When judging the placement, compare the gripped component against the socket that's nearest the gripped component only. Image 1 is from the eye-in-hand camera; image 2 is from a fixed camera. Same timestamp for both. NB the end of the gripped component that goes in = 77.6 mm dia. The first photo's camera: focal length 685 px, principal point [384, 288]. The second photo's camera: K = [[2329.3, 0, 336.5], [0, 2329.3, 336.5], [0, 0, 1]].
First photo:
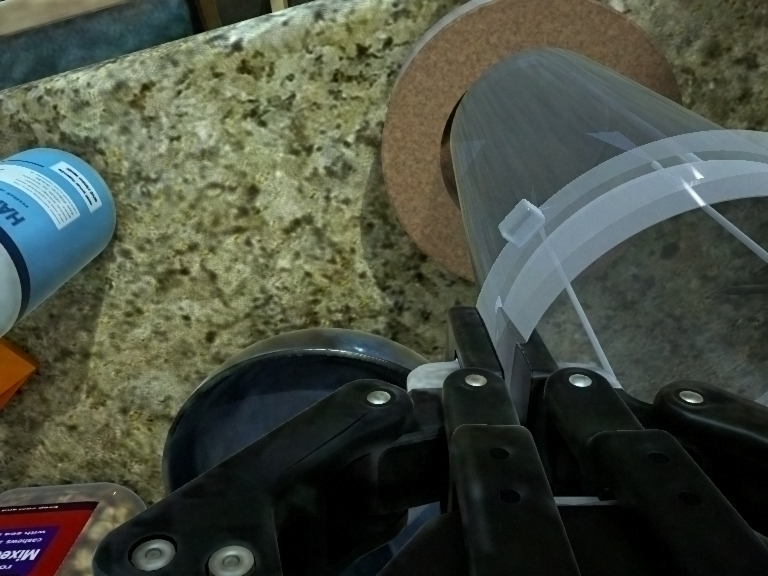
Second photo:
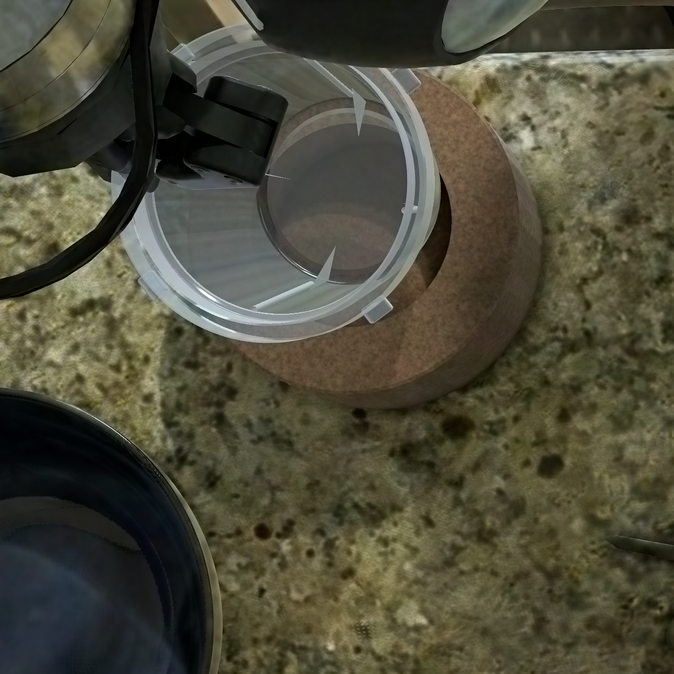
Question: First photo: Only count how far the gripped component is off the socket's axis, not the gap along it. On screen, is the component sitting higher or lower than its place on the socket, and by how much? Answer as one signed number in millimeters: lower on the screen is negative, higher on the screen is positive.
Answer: +11 mm
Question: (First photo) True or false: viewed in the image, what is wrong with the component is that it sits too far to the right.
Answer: False
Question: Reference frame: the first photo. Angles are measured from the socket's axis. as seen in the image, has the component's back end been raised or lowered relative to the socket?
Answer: it's been lowered.
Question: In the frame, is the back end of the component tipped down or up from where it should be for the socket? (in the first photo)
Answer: down
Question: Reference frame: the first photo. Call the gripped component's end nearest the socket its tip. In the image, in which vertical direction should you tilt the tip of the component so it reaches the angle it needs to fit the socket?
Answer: Down
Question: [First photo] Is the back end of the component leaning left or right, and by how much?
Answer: Right, 6.5°
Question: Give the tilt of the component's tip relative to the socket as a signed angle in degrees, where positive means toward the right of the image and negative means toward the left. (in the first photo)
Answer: -6.5°
